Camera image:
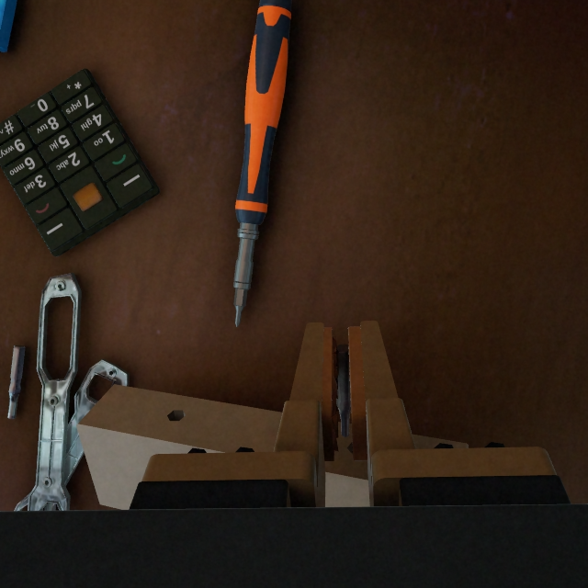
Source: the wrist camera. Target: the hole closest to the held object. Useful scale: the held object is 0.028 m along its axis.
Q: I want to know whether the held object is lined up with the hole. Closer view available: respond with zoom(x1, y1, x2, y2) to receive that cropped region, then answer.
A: zoom(280, 350, 440, 510)
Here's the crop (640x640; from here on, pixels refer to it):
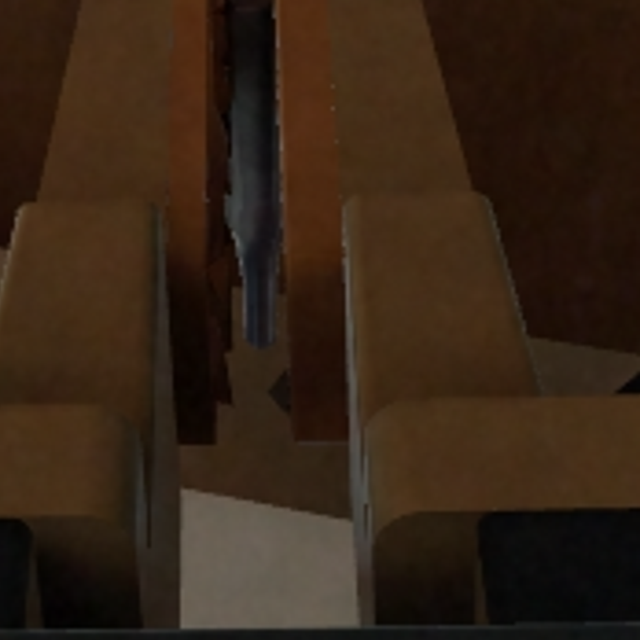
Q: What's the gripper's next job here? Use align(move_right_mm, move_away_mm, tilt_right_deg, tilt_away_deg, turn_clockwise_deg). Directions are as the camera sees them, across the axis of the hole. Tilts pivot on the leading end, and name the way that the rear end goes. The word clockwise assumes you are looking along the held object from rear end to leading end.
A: align(3.1, 1.9, 0, -1, 0)
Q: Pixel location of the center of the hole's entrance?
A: (308, 391)
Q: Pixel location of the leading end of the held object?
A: (261, 340)
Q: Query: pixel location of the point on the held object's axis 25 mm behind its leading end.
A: (252, 31)
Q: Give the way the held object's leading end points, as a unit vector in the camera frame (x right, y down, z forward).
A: [0.06, 0.88, 0.48]
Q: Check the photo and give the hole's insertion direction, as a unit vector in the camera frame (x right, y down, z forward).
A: [0.07, 0.87, 0.49]
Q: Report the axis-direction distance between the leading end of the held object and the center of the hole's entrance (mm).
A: 6.4 mm
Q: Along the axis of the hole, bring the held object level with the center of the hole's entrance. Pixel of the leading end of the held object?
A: (264, 412)
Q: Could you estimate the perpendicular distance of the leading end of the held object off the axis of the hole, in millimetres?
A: 3.6 mm
